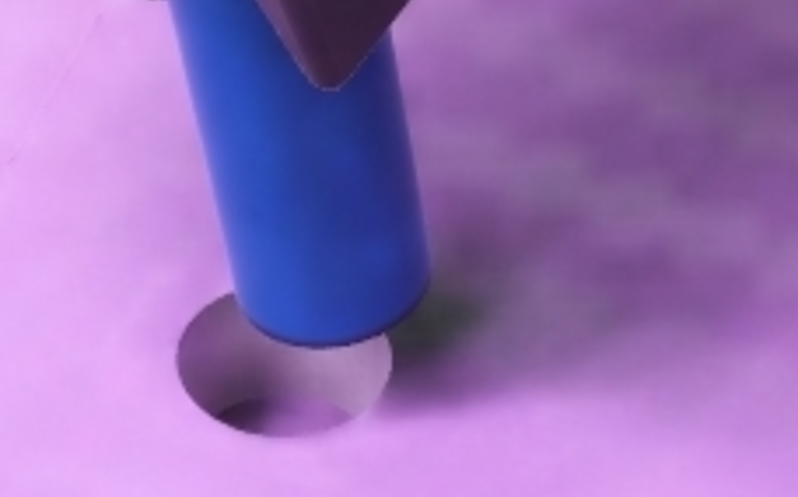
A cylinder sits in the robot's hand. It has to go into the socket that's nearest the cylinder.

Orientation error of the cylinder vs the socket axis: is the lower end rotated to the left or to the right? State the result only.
Right

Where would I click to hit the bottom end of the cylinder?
(334, 278)

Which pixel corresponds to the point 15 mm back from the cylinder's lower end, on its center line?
(306, 145)

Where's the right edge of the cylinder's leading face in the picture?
(433, 269)

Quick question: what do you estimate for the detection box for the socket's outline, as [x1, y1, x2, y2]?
[178, 282, 388, 434]

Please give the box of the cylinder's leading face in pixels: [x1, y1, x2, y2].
[235, 206, 433, 353]

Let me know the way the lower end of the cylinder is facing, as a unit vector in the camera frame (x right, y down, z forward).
[0.14, 0.64, 0.75]

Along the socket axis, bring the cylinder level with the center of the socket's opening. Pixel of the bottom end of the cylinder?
(333, 359)

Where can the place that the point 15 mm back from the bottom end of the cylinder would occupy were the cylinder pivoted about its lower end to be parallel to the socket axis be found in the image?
(336, 141)
